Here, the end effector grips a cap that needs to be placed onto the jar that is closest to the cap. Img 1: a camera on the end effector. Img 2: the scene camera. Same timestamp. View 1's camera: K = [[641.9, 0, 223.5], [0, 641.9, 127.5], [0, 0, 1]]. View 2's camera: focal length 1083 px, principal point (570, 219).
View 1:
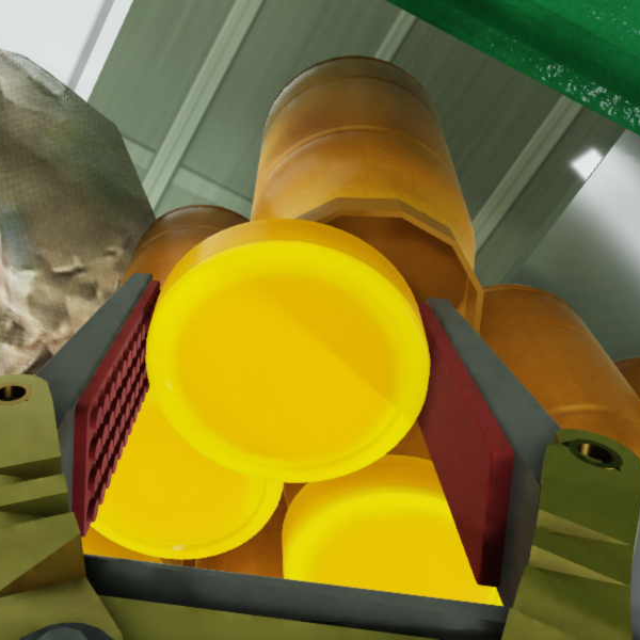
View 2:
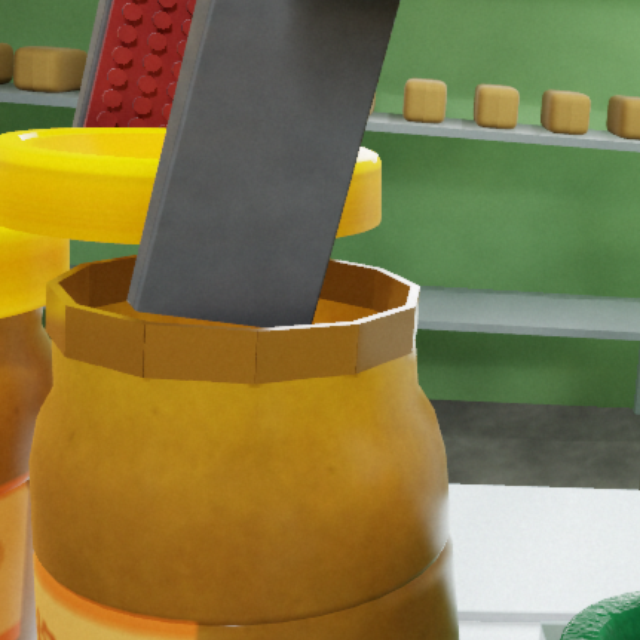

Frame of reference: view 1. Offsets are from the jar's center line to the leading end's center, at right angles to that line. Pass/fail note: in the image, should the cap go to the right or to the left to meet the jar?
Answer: To the right
